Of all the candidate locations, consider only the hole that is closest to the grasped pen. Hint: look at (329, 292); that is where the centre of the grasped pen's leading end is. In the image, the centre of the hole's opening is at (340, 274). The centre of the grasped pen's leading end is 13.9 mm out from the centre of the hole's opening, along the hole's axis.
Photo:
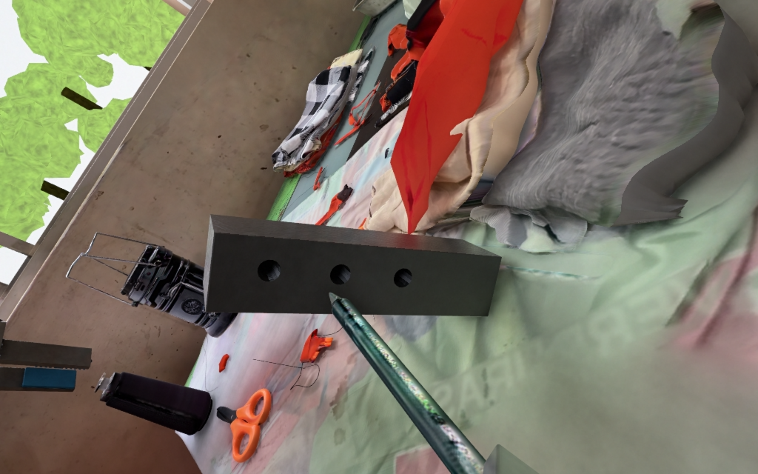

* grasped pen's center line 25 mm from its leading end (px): (351, 320)
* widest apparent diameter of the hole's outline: 22 px
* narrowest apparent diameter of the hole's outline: 19 px
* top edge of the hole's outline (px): (340, 264)
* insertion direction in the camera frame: [-0.38, -0.24, 0.89]
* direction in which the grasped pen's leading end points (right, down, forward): [-0.44, -0.33, 0.84]
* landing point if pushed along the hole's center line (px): (320, 281)

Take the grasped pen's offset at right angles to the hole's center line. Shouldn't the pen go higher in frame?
Yes

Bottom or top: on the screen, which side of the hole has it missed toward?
bottom

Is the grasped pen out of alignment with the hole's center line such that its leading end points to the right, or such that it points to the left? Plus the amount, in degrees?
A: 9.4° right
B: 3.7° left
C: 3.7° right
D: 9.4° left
B

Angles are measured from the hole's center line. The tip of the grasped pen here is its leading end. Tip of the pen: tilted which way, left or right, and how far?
3.7° to the left

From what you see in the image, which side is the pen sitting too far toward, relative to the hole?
The left

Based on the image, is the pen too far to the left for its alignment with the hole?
Yes

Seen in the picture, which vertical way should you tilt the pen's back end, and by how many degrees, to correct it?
Up, 5.7°

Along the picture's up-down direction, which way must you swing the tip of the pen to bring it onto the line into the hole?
Downward
